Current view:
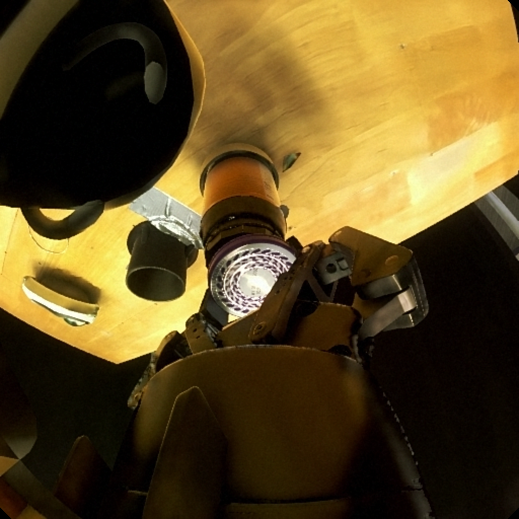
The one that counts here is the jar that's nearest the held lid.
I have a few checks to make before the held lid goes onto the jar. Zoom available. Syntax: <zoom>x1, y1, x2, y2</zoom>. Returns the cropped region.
<zoom>130, 160, 310, 340</zoom>
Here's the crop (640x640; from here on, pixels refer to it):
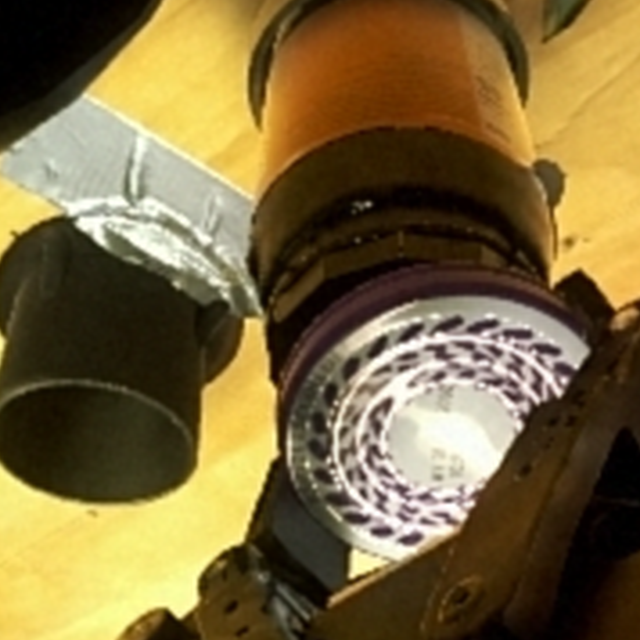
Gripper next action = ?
Swing the held lid's tail end 4° left and 16° away from the camera, pivoting on its leading end. Shift the held lid 6 mm left and 1 mm away from the camera. Then guide it straight on.
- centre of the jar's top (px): (411, 365)
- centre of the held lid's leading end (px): (445, 415)
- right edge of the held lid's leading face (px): (609, 391)
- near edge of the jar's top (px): (399, 257)
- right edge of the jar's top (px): (555, 351)
